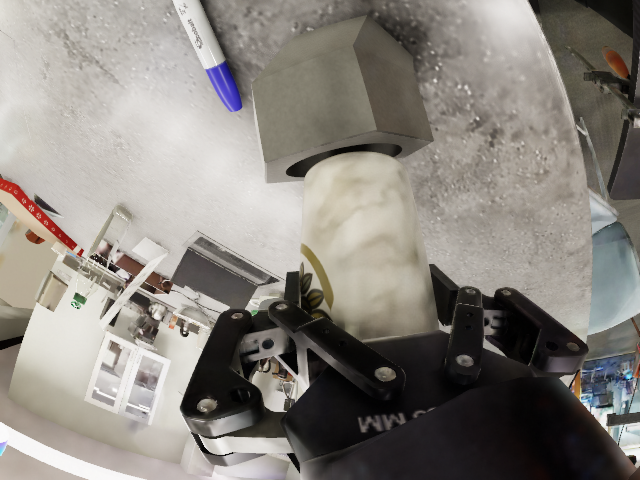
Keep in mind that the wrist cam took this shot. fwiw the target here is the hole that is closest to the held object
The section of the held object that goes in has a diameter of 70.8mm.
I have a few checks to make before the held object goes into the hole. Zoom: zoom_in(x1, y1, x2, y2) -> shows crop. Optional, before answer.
zoom_in(180, 140, 490, 450)
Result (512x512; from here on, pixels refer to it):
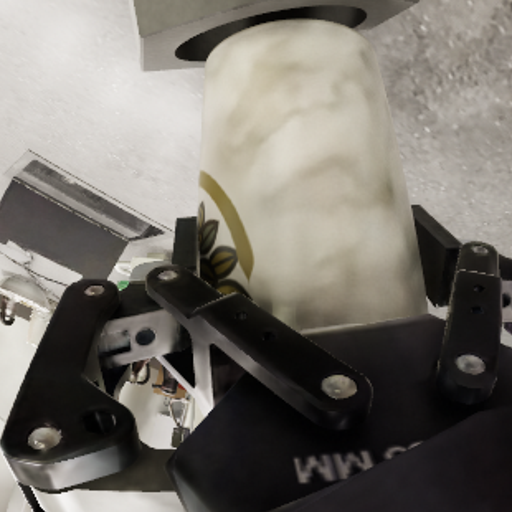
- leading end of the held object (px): [289, 60]
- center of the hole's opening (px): [271, 36]
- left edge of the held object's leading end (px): [208, 70]
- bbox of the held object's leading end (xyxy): [206, 15, 371, 93]
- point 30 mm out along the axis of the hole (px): [287, 111]
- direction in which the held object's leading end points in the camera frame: [-0.05, -0.96, 0.26]
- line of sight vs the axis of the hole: 78°
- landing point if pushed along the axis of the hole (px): [283, 33]
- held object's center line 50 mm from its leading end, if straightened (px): [315, 187]

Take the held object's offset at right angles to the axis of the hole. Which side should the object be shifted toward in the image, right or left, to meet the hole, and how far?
Left, 5.0 mm

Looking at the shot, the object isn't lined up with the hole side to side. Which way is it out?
Right

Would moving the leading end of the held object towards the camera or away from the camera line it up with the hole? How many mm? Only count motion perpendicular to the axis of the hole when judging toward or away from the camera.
Can't tell exactly from this view: probably between 8.0 mm towards and 6.0 mm away. A closer look or another angle would help.

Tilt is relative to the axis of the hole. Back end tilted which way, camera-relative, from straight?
Toward the camera.

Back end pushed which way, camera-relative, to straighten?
Away from the camera.

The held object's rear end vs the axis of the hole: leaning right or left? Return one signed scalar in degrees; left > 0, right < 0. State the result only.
6

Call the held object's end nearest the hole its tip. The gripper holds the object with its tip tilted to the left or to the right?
The tip is tilted to the right.
